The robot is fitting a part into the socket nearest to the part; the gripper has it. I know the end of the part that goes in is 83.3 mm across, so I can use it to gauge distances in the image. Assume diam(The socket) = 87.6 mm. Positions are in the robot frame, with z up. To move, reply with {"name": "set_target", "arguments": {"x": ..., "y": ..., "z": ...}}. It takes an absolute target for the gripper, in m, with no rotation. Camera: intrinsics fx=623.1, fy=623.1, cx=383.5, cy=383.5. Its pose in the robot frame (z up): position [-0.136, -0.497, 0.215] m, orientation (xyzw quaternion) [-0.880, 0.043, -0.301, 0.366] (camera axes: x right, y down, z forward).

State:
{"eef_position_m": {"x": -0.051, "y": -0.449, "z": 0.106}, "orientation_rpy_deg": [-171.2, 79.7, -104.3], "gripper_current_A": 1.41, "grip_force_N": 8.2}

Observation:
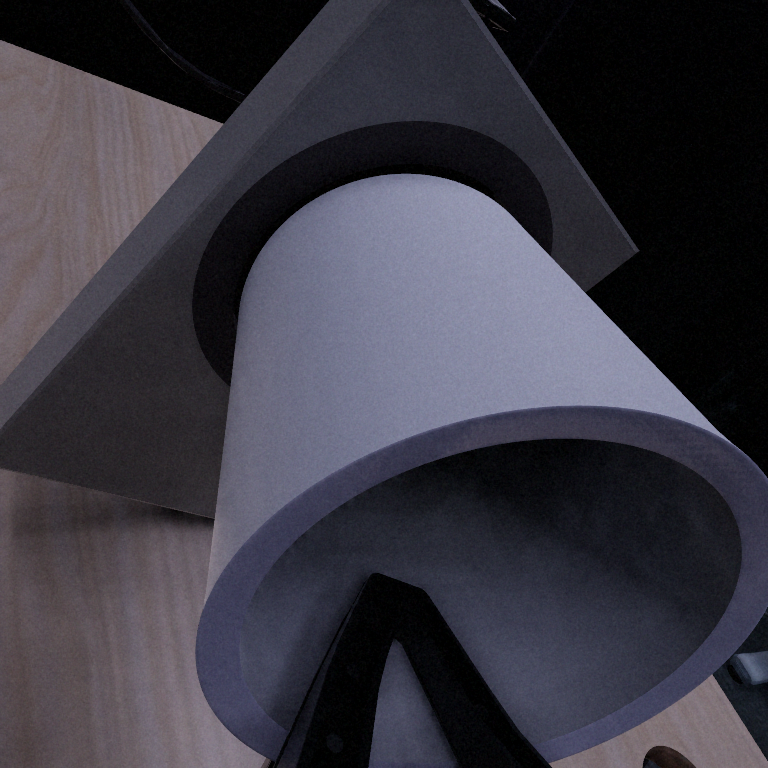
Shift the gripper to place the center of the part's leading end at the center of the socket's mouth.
{"name": "set_target", "arguments": {"x": -0.046, "y": -0.430, "z": 0.101}}

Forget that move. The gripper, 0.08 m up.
{"name": "set_target", "arguments": {"x": -0.051, "y": -0.449, "z": 0.186}}
